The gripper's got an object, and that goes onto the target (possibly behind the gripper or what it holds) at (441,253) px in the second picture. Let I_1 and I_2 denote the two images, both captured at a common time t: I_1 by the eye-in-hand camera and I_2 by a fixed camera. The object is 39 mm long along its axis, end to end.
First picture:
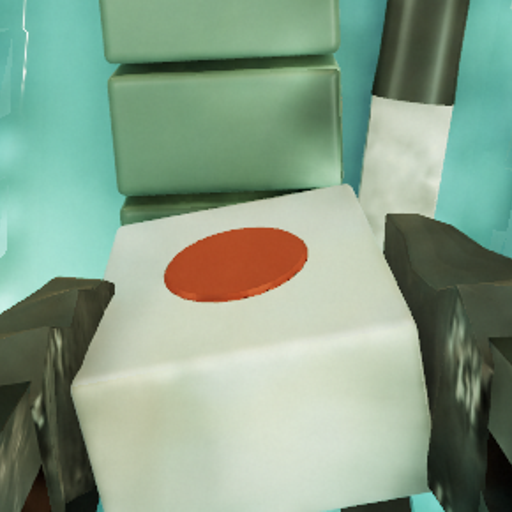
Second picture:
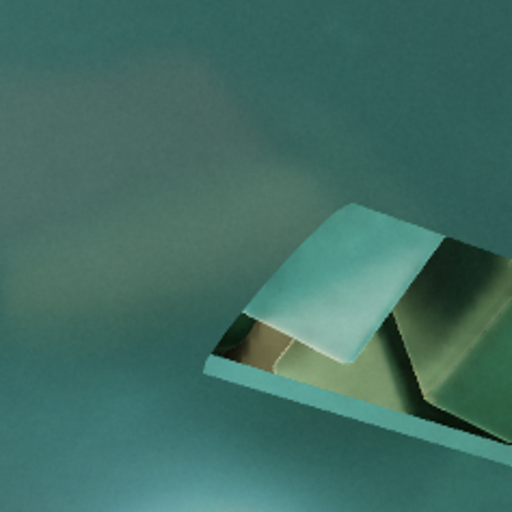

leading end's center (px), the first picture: [245, 264]
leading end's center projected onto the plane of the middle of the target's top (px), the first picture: [246, 245]
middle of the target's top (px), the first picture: [233, 262]
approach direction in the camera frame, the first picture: [0.04, -0.24, 0.97]
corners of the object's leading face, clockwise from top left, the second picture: [389, 123], [466, 214], [351, 371], [297, 256]

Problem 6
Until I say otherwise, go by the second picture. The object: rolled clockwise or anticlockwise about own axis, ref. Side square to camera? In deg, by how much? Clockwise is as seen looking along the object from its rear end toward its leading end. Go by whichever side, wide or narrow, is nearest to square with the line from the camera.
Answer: 11 deg clockwise
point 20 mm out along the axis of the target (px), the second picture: [288, 176]
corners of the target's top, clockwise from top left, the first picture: [116, 208], [345, 199], [347, 314], [128, 321]

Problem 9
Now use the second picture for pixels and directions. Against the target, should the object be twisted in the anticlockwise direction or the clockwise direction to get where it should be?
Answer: clockwise

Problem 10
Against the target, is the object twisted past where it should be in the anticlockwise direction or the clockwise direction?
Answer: anticlockwise
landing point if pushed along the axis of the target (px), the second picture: [422, 263]
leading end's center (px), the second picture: [371, 238]
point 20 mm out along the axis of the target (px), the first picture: [229, 330]
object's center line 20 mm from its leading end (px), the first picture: [251, 338]

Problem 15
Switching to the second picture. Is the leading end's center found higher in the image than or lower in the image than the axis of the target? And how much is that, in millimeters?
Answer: 2.0 mm lower

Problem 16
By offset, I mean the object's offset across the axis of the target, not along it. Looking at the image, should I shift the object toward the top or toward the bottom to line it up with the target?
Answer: Shift it toward the top of the image.

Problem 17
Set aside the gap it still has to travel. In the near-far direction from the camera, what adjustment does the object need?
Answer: Move it nearer the camera.

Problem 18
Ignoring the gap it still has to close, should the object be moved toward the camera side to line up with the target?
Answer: Yes

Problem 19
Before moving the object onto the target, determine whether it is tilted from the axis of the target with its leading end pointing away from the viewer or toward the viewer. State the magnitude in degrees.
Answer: 3 deg toward

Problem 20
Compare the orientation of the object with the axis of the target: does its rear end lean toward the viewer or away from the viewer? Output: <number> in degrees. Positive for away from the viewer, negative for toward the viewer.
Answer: 3
